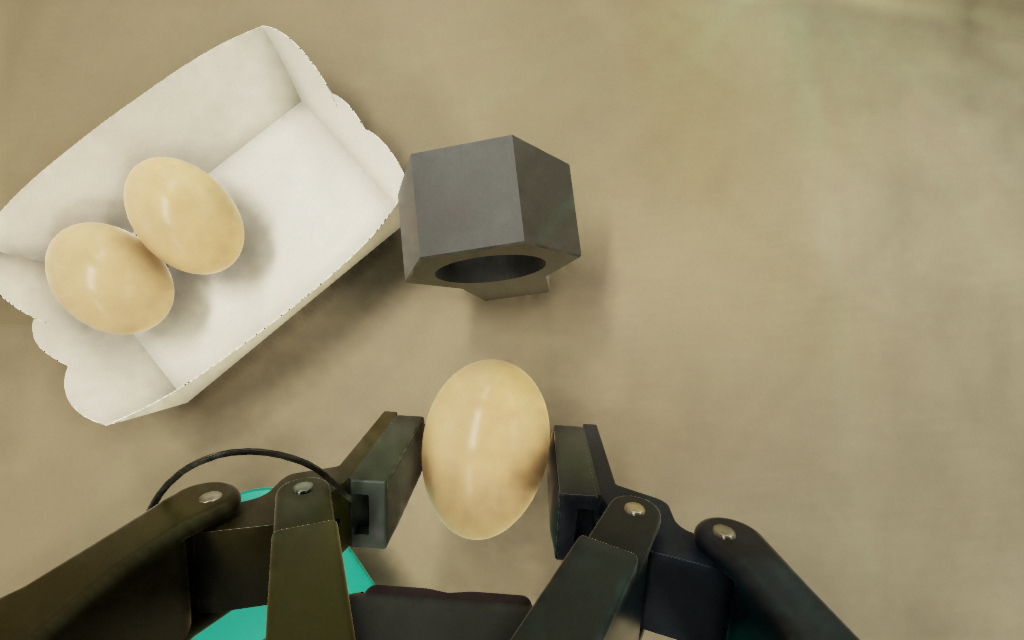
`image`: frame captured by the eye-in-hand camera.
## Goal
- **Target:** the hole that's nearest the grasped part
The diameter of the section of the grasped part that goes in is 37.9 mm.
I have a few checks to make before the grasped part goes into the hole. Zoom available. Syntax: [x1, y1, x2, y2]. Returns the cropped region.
[300, 110, 760, 570]
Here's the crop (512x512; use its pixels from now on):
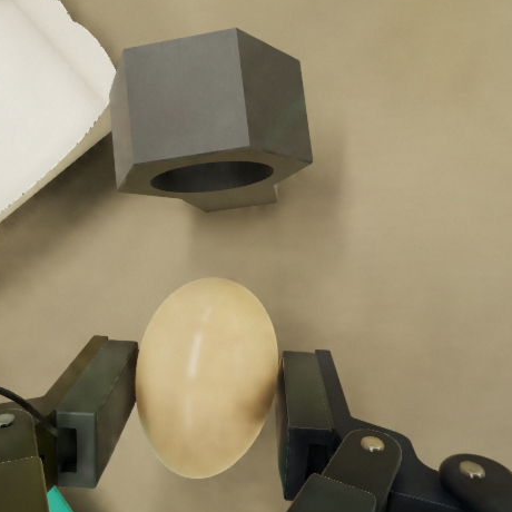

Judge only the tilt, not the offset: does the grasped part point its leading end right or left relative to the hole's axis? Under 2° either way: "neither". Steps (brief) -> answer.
Leading end at (221, 278)
50 mm back along its center line: (196, 441)
If it were straight, that would be at (239, 450)
The difference has a component of 43.3 px left
At about 3.38 px/mm, that's 43.3 / 3.38 = 12.8 mm
Its tail end leans asin(12.8 / 50) = 15° that way, so its leading end points right
Answer: Right

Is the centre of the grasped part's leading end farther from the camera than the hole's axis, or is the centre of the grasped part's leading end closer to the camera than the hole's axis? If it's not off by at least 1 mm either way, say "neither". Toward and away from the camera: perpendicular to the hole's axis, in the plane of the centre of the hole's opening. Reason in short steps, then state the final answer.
Leading end at (221, 278), hole at (212, 178)
Gap along the axis ≈ 33.9 mm
Pushed straight in, it lands at (209, 168)
Its miss has a component of 9.8 px closer to the camera
Scale that way ≈ 0.75 px/mm
Offset = 9.8 / 0.75 = 13.1 mm
Answer: Closer

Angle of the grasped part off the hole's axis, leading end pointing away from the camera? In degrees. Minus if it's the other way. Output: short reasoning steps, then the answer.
If it were straight, the grasped part would be seen about 88° from end-on
It's seen about 96° from end-on
Its tail end leans 96 - 88 = 8° farther from the camera, so its leading end points closer to the camera
Answer: -8

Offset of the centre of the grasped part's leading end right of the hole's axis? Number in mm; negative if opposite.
-0.6
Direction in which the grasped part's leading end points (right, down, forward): [0.15, -0.99, -0.02]
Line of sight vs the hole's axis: 77°
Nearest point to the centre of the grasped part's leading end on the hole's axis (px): (223, 280)
